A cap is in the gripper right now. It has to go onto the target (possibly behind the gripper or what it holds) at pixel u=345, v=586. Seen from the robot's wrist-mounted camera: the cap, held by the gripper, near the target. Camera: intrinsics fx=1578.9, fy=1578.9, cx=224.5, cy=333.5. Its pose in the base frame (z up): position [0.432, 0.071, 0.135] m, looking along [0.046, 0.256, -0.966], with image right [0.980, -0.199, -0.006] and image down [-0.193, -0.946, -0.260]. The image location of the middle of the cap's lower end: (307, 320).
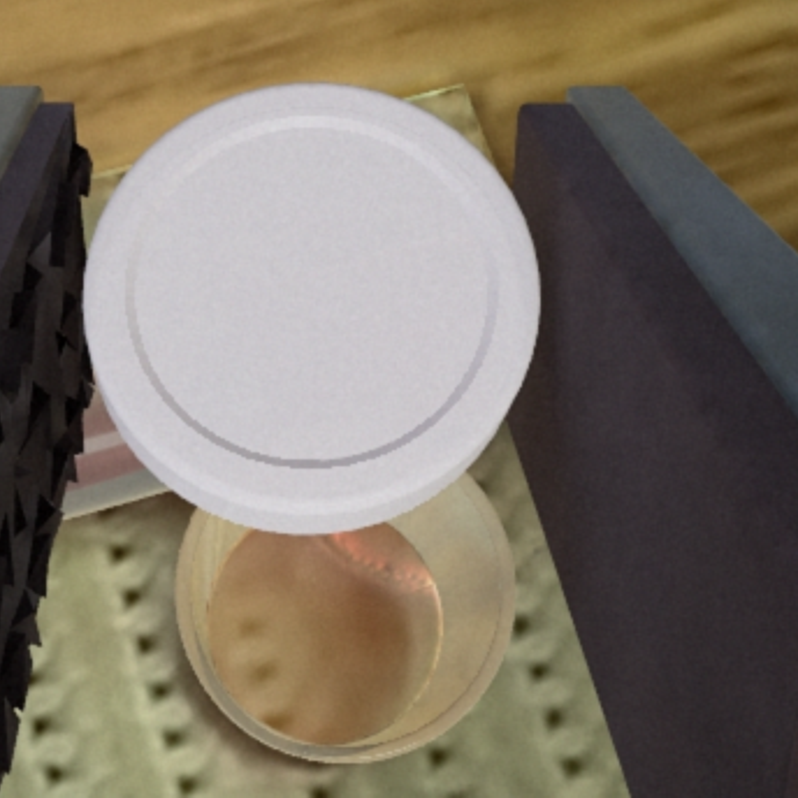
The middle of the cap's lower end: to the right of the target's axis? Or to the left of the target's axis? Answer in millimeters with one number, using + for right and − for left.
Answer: -3.0

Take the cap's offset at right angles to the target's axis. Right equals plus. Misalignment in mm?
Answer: -3.0 mm

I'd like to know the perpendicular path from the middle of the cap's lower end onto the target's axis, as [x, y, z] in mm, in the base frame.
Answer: [0.4, -12.9, 0.0]

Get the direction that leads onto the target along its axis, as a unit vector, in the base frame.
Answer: [0.00, 0.00, -1.00]

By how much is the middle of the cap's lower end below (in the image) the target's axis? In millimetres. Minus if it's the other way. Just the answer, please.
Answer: -12.5

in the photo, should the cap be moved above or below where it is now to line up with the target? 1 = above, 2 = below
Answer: 2

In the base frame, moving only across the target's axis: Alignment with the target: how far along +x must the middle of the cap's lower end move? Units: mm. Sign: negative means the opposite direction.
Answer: +0.4

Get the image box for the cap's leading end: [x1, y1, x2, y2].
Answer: [91, 121, 525, 535]

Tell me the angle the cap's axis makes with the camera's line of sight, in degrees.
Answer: 17.7 degrees

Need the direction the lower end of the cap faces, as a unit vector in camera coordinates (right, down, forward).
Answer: [0.02, 0.29, 0.96]

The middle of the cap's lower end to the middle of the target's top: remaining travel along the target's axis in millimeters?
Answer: Hard to tell when looking along the axis: roughly 12 to 23 mm. A look from the side would settle it.

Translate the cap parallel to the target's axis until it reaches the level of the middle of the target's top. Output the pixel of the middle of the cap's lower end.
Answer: (295, 390)
